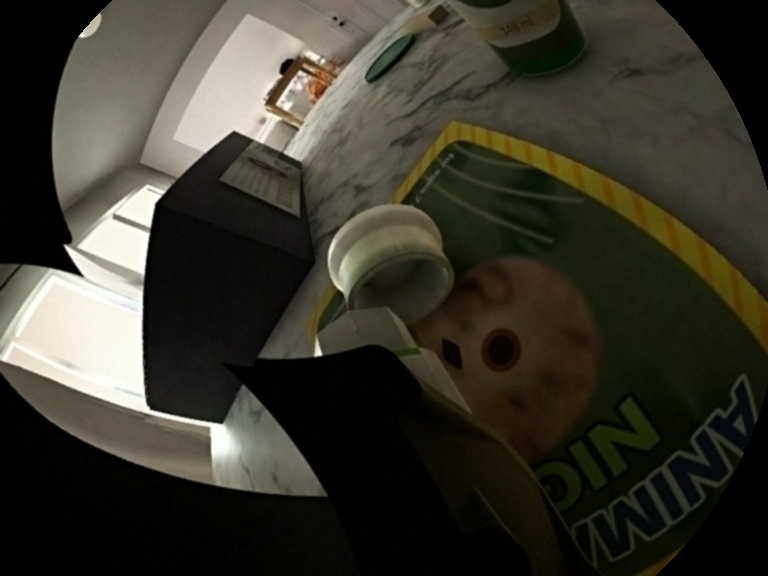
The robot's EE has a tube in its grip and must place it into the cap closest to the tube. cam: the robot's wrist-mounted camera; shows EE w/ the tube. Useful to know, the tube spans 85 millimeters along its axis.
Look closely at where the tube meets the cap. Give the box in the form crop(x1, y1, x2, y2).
crop(190, 110, 550, 470)
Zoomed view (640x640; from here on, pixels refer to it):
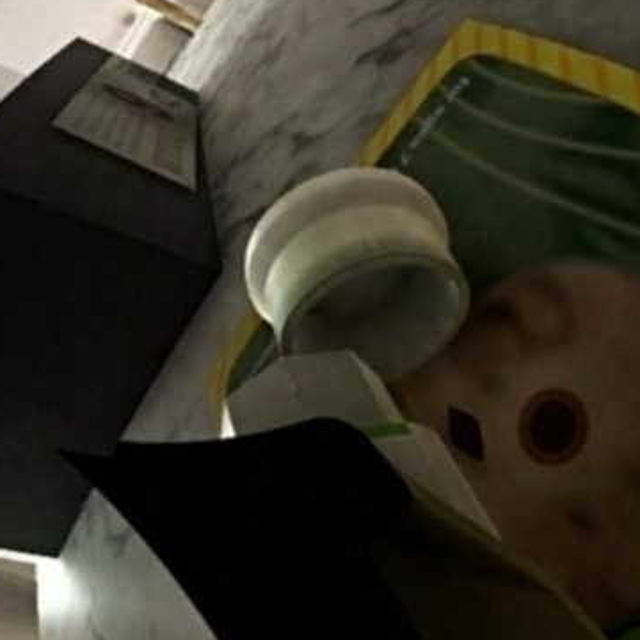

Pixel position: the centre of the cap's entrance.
x=378, y=330

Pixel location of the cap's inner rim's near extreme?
x=366, y=269

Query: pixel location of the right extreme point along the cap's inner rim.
x=460, y=302

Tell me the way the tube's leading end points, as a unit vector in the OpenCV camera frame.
[-0.38, -0.65, 0.66]

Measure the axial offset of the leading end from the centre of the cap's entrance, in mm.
6.7 mm

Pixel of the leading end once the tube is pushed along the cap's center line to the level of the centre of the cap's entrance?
x=290, y=371

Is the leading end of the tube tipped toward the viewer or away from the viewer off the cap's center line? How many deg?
Away, 2.8 degrees

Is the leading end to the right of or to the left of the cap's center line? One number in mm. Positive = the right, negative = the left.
-14.1

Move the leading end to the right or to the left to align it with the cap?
Right

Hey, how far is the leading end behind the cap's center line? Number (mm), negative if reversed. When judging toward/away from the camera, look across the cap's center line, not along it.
2.5

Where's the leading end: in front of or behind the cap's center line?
Behind
